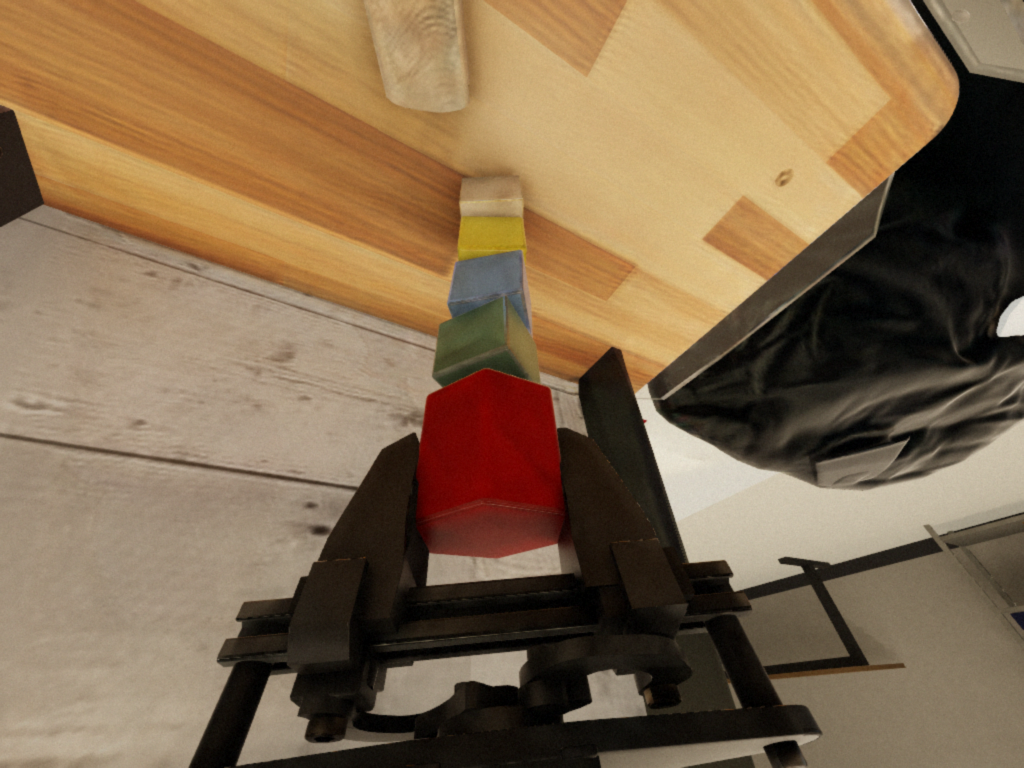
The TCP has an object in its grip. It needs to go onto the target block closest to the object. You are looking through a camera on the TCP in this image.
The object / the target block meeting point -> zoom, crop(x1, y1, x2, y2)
crop(320, 250, 620, 550)
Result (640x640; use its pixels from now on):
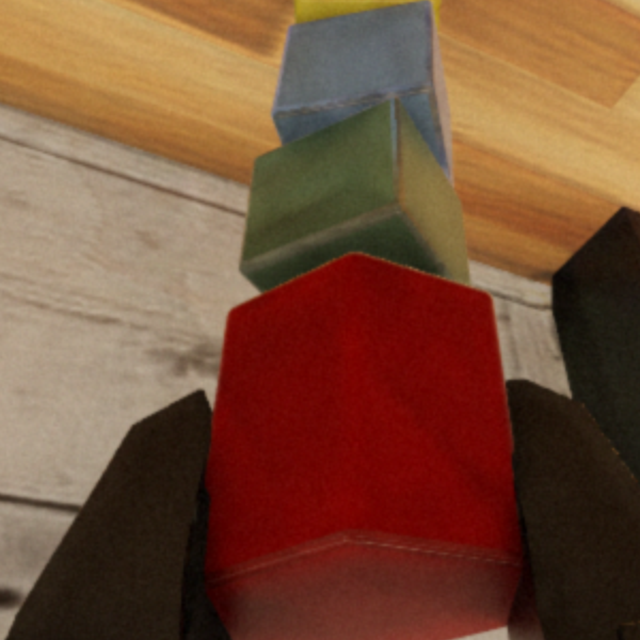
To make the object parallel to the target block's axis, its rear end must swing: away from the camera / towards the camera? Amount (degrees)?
towards, 1 deg
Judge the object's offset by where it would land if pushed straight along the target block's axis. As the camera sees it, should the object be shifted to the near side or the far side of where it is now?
the far side
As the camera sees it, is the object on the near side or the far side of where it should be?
the near side
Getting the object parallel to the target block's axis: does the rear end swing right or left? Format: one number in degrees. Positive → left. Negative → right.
0
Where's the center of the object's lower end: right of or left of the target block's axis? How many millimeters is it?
right, 0.4 mm
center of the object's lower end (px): (365, 343)
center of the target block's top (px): (361, 294)
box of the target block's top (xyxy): [234, 204, 477, 365]
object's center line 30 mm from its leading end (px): (373, 534)
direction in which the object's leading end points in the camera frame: [-0.07, -0.76, 0.65]
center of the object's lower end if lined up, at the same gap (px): (363, 354)
